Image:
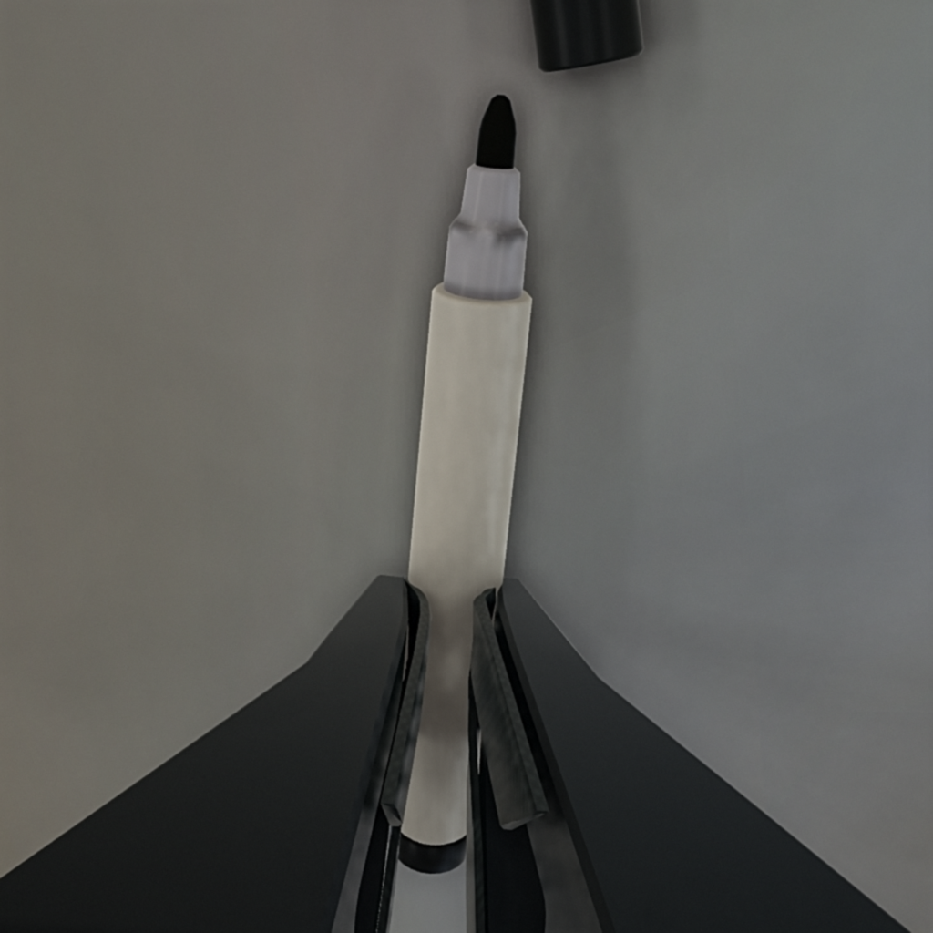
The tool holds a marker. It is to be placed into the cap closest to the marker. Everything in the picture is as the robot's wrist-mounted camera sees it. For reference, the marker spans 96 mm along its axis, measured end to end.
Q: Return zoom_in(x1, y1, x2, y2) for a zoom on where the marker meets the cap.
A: zoom_in(220, 0, 700, 480)
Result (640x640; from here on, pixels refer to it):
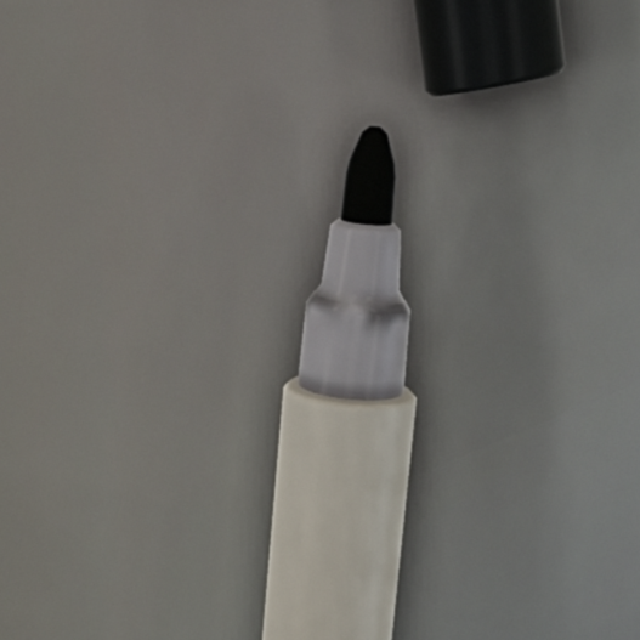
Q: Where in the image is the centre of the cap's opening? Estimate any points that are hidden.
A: (495, 83)
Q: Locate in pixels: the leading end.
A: (375, 126)
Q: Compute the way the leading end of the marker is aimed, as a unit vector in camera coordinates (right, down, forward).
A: [0.09, -0.92, -0.38]
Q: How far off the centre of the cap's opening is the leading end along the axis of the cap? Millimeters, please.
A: 1.3 mm
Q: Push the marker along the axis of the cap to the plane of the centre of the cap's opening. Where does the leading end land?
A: (372, 107)
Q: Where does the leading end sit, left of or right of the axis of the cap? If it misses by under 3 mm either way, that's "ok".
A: Left
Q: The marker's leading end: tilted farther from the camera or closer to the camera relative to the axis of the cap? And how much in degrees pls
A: 0°
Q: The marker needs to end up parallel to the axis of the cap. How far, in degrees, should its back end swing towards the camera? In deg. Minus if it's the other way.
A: 0
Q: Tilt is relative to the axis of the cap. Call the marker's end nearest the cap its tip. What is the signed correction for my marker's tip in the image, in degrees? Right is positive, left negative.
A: -15°
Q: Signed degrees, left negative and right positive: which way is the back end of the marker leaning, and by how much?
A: -15°
